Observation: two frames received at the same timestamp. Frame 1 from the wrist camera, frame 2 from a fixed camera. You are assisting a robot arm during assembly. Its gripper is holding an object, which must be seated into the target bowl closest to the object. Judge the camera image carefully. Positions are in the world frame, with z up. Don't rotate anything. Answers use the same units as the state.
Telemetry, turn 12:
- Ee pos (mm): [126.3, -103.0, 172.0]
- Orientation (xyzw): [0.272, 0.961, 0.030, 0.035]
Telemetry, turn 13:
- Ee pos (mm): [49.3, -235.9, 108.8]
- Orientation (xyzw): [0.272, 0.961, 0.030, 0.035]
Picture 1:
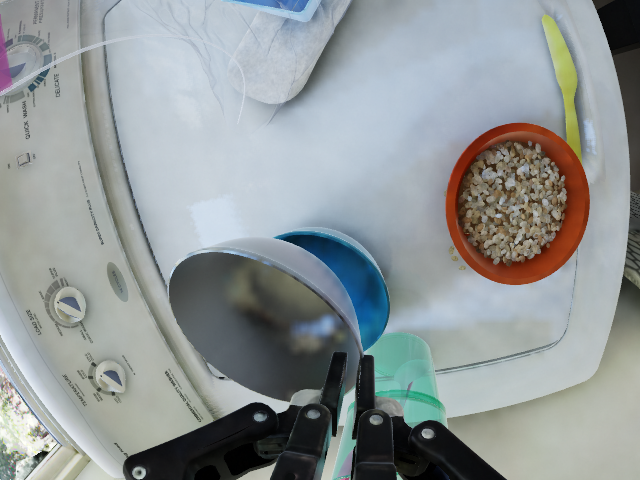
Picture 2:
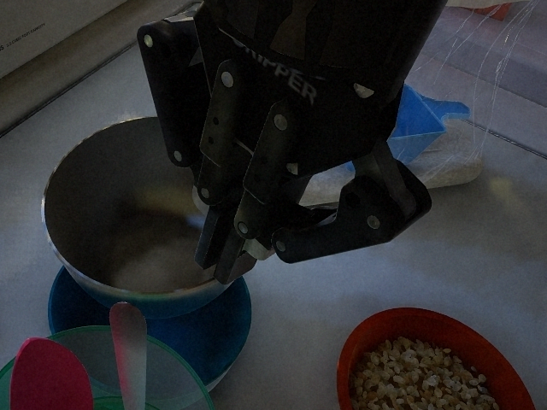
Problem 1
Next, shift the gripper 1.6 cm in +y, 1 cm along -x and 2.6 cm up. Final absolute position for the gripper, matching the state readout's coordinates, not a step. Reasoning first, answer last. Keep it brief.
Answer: Now at [49.3, -235.9, 108.8]
Move by [-10.0, 16.0, 26.0]
x: 49.3 - 10.0 = 39.3
y: -235.9 + 16.0 = -219.9
z: 108.8 + 26.0 = 134.8
Answer: [39.3, -219.9, 134.8]
